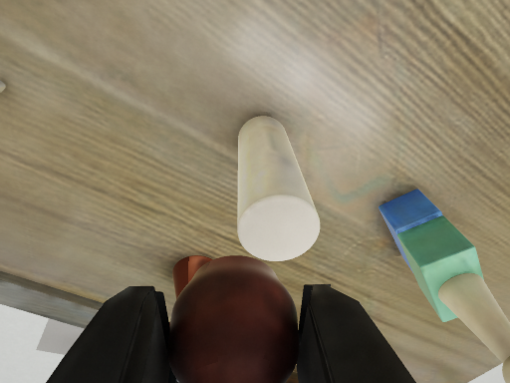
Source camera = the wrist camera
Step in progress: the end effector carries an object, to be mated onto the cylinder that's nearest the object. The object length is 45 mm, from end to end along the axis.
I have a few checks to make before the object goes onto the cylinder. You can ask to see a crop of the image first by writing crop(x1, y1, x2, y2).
crop(120, 113, 390, 383)
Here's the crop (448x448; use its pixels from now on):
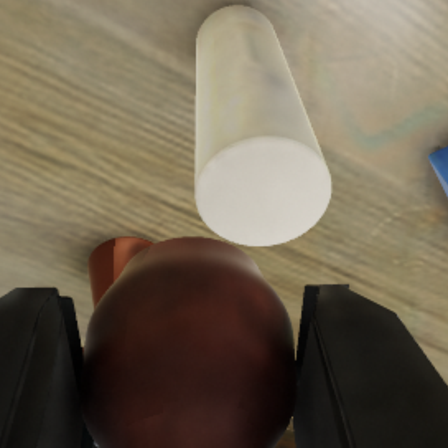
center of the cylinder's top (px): [264, 197]
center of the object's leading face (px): [191, 289]
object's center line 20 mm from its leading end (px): [189, 403]
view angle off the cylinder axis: 39°
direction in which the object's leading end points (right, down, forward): [-0.04, -0.52, 0.85]
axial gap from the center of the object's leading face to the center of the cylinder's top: 22 mm
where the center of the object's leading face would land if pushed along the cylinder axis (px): [192, 207]
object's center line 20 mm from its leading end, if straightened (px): [189, 402]
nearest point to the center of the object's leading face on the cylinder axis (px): [278, 278]

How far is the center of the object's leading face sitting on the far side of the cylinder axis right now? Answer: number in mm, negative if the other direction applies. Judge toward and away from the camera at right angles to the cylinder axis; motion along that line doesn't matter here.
1

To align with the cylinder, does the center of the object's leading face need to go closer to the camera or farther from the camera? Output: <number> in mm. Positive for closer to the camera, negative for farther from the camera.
1
